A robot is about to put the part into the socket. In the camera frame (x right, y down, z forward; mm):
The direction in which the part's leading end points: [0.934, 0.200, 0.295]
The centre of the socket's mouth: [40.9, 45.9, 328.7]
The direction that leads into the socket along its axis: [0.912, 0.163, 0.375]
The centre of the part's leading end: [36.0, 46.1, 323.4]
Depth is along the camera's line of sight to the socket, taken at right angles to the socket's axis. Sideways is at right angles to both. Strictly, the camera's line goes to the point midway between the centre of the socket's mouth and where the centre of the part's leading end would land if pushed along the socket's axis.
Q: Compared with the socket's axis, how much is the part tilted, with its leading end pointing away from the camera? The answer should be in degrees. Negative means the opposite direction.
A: -4.6
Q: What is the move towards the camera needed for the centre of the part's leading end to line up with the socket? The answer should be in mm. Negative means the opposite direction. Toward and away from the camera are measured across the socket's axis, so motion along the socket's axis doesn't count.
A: -3.0
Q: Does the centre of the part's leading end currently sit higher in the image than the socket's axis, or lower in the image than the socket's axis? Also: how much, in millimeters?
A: Lower, 1.5 mm
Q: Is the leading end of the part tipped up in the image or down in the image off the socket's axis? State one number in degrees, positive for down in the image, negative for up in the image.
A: 2.5
